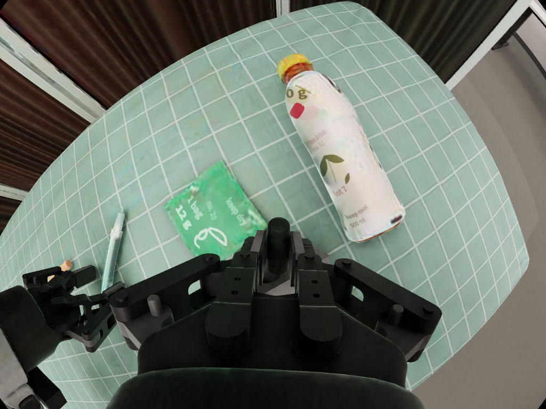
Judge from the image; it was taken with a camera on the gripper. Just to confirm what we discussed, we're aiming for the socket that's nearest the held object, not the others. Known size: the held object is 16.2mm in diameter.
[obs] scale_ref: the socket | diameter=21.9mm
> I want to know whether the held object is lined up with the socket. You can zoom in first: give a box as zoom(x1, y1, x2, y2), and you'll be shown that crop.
zoom(210, 170, 340, 300)
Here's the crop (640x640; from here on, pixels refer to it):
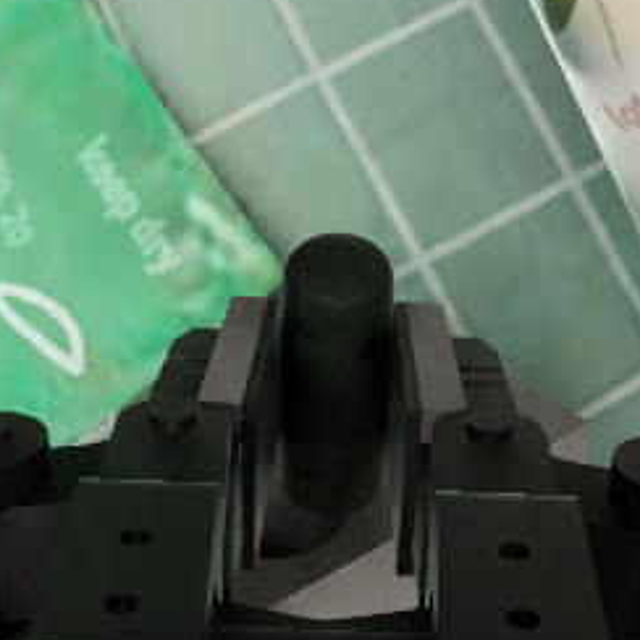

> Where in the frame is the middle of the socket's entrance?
[274, 510]

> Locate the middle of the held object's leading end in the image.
[332, 472]

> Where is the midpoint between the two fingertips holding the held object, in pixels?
[333, 384]

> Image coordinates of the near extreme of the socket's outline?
[274, 558]

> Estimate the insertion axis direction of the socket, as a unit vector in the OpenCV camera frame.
[0.01, 0.92, 0.39]

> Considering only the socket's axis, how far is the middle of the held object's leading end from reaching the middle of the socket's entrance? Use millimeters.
6.0 mm

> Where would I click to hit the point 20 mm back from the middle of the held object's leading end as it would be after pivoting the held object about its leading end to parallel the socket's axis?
[331, 362]

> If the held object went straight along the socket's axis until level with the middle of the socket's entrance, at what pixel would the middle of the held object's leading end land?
[332, 502]

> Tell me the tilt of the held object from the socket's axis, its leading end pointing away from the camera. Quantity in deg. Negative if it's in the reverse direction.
13

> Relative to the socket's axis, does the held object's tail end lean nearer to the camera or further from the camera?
nearer

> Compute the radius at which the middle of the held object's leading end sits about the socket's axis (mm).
9.0
